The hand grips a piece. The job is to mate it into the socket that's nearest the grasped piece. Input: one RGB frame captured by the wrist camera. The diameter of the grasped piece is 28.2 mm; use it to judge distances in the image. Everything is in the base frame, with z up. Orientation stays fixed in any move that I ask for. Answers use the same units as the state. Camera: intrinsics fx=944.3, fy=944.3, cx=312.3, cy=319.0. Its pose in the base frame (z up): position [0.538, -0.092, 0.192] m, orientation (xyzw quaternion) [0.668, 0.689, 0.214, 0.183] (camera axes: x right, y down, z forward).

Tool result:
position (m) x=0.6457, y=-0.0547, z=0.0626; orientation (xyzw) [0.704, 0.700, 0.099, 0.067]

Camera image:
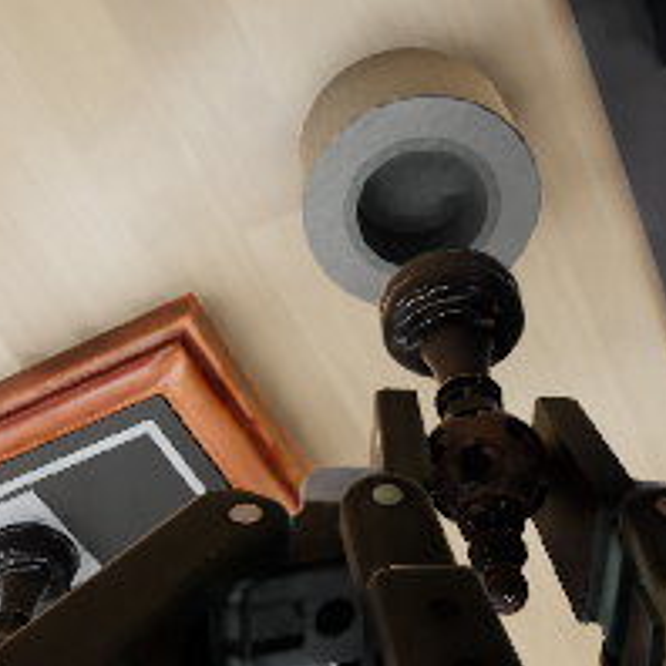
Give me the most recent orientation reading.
[0.704, 0.700, 0.099, 0.067]

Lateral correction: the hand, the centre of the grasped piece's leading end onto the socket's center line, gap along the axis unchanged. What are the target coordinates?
x=0.6436, y=-0.0553, z=0.0626

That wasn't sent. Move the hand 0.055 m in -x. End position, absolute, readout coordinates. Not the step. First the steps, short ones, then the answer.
Now at x=0.6457, y=-0.0547, z=0.0626
Move by x=-0.0550, y=0.0000, z=0.0000
x: 0.6457 - 0.0550 = 0.5907
y: -0.0547 + 0.0000 = -0.0547
z: 0.0626 + 0.0000 = 0.0626
Answer: x=0.5907, y=-0.0547, z=0.0626
